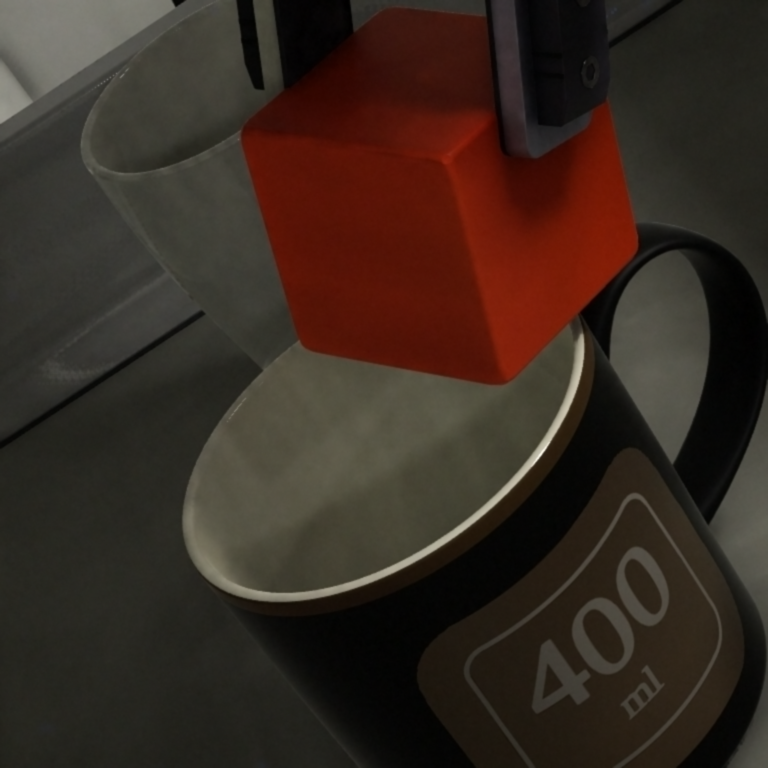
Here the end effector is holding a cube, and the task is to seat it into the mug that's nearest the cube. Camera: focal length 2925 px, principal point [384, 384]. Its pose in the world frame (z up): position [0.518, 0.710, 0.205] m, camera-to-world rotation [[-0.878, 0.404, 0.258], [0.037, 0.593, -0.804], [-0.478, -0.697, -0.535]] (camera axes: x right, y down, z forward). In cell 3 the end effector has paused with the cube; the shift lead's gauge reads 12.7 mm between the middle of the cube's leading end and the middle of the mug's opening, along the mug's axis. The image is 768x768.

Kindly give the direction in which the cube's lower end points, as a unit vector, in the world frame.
[0.27, 0.07, -0.96]
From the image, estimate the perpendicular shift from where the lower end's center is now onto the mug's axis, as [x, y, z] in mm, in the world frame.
[27.9, 7.3, 0.0]
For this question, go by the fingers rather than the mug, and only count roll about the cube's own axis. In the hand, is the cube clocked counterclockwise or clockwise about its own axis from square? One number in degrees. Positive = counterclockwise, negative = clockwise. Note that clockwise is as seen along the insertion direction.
-1
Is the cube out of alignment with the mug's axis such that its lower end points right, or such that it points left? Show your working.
Lower end at [471, 301]
30 mm back along its center line: [438, 168]
If it were straight, that would be at [397, 187]
The difference has a component of 44.7 px right
At about 5.32 px/mm, that's 44.7 / 5.32 = 8.4 mm
Its rear end leans asin(8.4 / 30) = 16° that way, so its lower end points left
=> Left
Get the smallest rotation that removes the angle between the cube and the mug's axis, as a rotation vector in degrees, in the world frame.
[-4, 16, 0]
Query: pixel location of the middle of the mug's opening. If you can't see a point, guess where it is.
[377, 427]
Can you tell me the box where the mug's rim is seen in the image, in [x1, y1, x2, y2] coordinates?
[191, 276, 572, 590]
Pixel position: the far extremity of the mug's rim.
[319, 332]
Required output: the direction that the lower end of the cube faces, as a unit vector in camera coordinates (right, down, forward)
[0.22, 0.82, 0.52]
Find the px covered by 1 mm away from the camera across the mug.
2.8
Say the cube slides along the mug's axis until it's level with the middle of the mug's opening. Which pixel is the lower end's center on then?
[501, 347]
